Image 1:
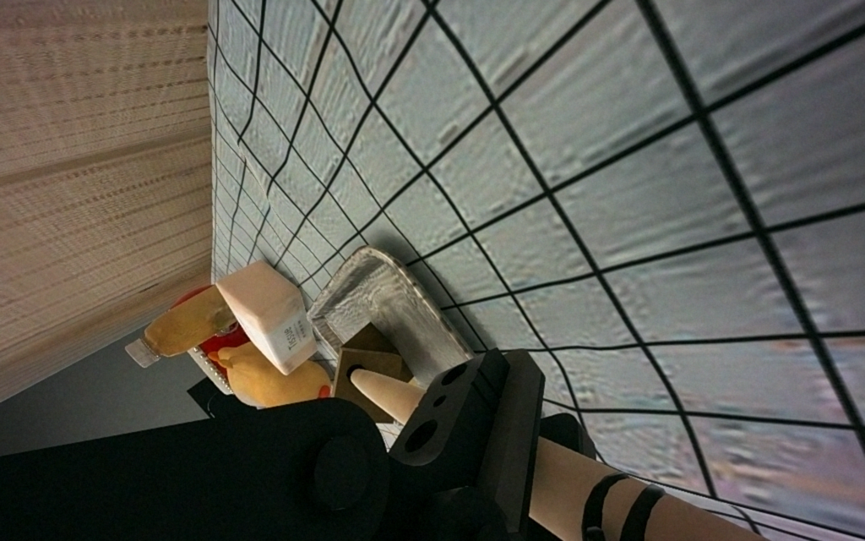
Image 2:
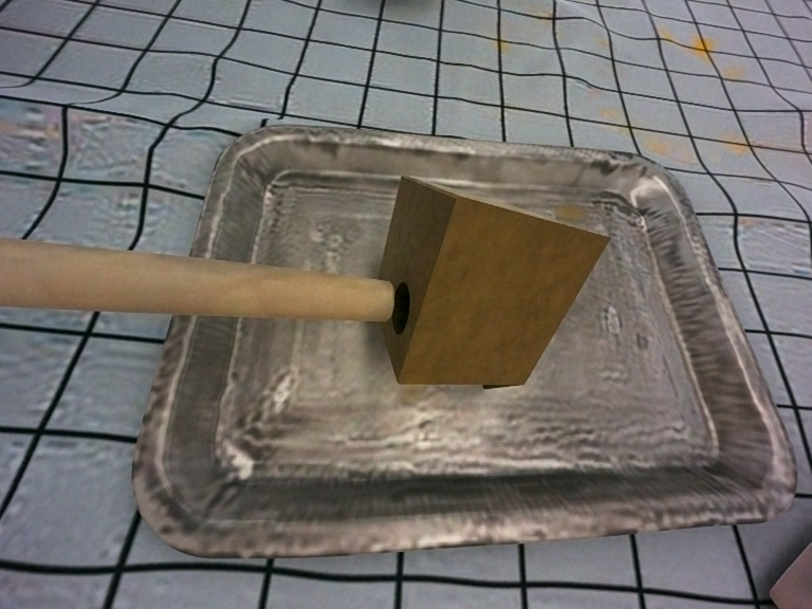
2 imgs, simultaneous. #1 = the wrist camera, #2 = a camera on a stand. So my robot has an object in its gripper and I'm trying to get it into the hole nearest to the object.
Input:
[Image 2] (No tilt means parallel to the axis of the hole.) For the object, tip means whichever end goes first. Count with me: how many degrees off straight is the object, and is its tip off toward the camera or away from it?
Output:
4 degrees, toward the camera.
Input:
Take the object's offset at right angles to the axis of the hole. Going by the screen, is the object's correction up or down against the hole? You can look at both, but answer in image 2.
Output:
The correction is down on the screen.
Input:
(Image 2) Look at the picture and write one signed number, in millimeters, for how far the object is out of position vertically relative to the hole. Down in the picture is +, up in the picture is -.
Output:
-2 mm
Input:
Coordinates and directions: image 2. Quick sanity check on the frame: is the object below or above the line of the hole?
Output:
Above
